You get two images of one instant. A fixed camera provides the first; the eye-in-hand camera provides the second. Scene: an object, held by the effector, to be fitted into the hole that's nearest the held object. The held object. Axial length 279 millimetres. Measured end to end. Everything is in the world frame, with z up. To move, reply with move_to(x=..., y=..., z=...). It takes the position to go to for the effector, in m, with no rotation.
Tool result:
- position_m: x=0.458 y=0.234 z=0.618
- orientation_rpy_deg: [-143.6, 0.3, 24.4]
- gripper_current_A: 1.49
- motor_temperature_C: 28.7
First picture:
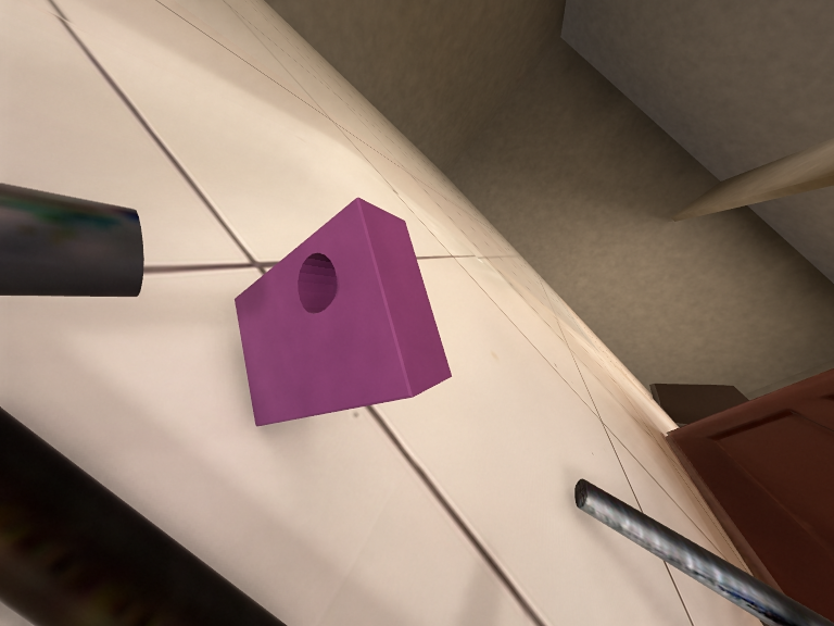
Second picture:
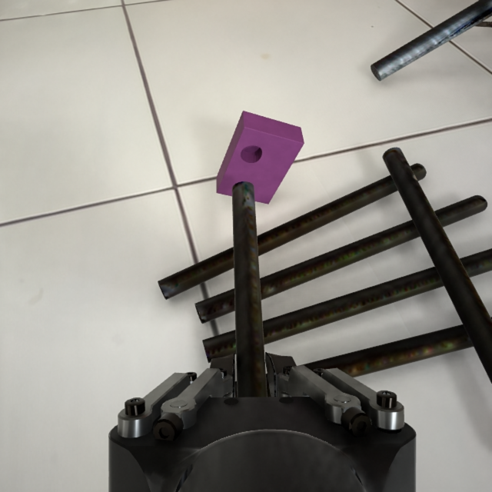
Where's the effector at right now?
x=0.458 y=0.234 z=0.618
